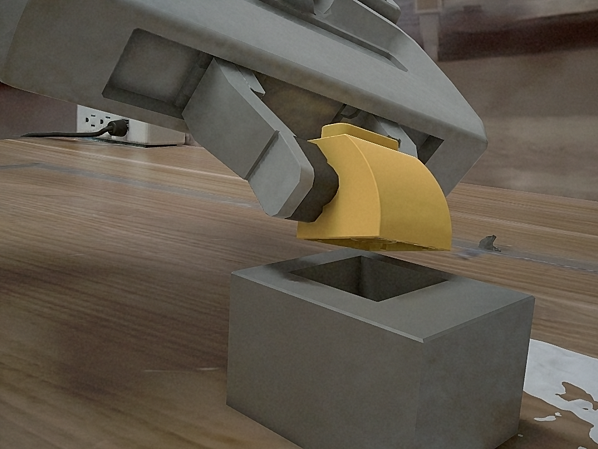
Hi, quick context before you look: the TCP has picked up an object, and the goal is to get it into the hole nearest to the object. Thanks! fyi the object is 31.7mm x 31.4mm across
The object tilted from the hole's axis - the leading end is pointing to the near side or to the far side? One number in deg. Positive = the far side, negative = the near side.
-19
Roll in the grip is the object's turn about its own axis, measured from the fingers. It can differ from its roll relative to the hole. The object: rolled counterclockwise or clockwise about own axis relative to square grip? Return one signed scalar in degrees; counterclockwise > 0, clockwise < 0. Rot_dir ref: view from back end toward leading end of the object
1
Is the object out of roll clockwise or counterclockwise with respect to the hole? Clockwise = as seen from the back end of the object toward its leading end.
Clockwise
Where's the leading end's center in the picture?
x=373, y=244
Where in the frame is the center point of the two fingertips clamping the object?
x=366, y=218
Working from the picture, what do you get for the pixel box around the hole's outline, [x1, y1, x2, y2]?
[286, 255, 449, 302]
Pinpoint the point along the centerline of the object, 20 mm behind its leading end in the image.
x=378, y=176
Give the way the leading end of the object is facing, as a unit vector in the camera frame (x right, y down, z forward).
[-0.09, 0.99, -0.12]
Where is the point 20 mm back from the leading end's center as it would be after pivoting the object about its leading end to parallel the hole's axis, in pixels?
x=378, y=175
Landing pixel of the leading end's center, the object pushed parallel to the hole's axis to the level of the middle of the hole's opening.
x=370, y=274
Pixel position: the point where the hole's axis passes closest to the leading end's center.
x=370, y=245
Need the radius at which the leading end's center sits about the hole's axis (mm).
1.7
